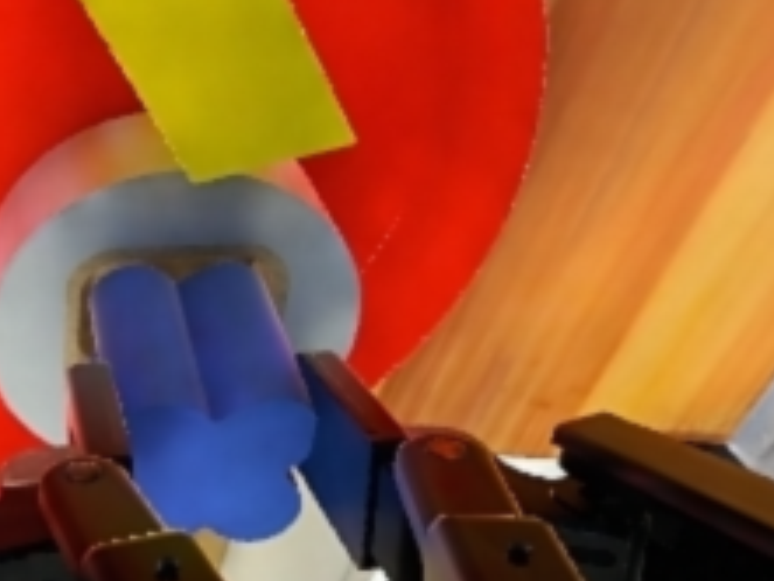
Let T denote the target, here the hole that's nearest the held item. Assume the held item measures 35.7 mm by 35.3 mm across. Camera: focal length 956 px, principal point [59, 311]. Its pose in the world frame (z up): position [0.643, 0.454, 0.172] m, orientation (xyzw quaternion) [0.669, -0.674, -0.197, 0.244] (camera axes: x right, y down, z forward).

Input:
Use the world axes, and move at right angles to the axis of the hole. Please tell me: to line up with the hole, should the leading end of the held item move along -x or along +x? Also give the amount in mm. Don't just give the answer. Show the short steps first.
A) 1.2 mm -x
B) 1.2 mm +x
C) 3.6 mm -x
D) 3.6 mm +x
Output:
Move right ≈ -0.2 mm, along [0.28, -0.96, 0.00]
Move farther from the camera ≈ 3.7 mm, along [-0.96, -0.28, 0.00]
x: -0.2 × 0.28 + 3.7 × -0.96 = -3.6 mm
Answer: C
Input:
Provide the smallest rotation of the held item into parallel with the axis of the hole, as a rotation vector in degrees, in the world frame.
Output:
[0, 1, 0]
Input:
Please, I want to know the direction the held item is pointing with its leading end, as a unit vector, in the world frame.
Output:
[0.02, 0.00, -1.00]
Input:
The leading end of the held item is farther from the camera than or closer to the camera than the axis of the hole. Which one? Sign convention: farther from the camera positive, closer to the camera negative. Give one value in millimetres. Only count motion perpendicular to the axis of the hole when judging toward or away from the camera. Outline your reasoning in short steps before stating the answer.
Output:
Leading end at [173, 334], hole at [173, 338]
Gap along the axis ≈ 3.4 mm
Pushed straight in, it lands at [171, 324]
Its miss has a component of 13.7 px closer to the camera
Scale that way ≈ 3.73 px/mm
Offset = 13.7 / 3.73 = 3.7 mm
Answer: -3.7
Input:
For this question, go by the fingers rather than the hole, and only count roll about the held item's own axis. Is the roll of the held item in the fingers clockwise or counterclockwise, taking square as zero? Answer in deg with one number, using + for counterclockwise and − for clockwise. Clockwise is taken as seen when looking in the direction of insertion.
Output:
-2
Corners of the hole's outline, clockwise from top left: [80, 259], [282, 254], [254, 406], [75, 412]
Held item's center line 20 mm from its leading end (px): [190, 401]
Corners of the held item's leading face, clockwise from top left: [90, 264], [271, 260], [247, 396], [85, 401]
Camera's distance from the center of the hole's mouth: 20.2 cm
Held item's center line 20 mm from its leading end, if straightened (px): [190, 399]
